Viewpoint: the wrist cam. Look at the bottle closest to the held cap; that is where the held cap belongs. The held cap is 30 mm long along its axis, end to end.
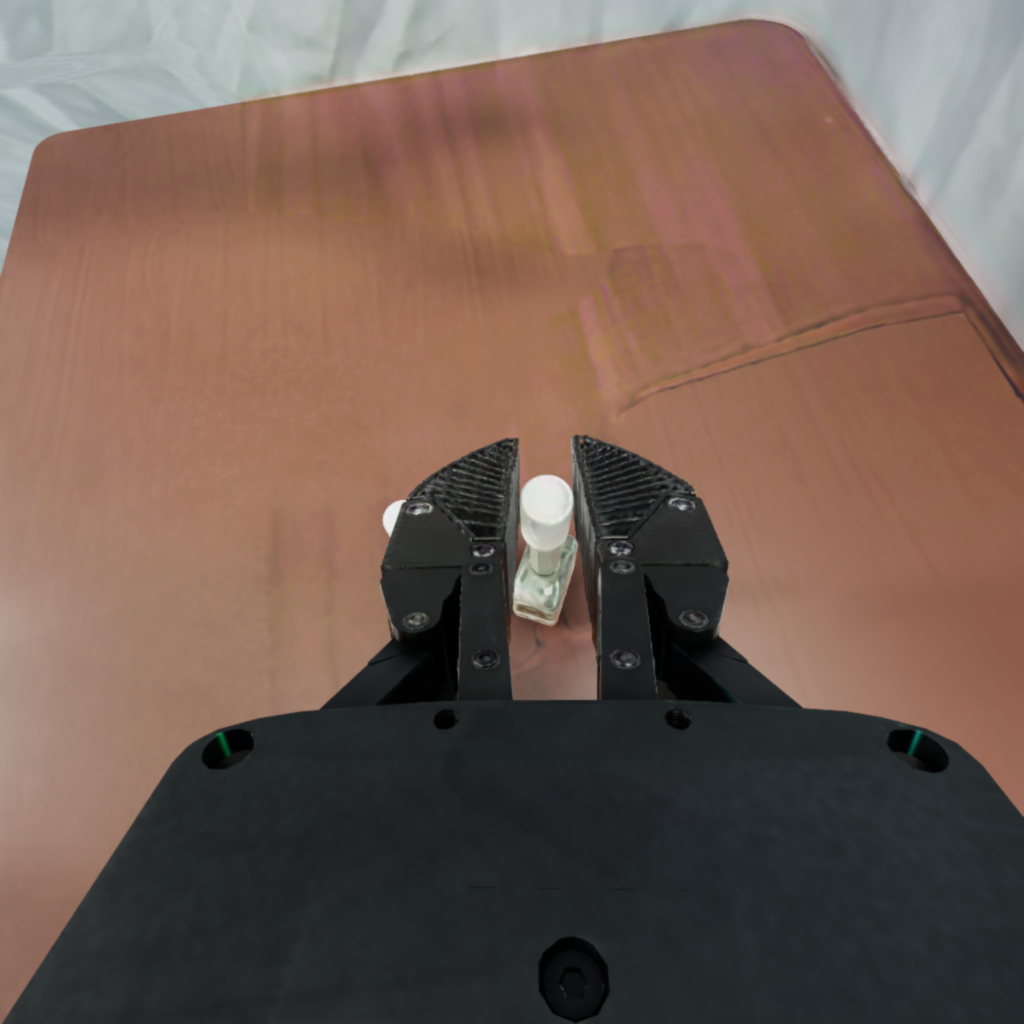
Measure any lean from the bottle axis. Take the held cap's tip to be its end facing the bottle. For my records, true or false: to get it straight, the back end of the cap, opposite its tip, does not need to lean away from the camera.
False
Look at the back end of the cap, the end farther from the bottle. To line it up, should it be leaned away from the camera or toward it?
Away
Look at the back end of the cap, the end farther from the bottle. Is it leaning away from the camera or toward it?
Toward it
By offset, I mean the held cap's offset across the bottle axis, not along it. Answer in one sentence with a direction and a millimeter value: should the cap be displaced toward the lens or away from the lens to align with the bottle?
It should be displaced 5.6 mm away from the lens.
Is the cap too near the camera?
Yes
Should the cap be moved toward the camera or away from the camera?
away from the camera
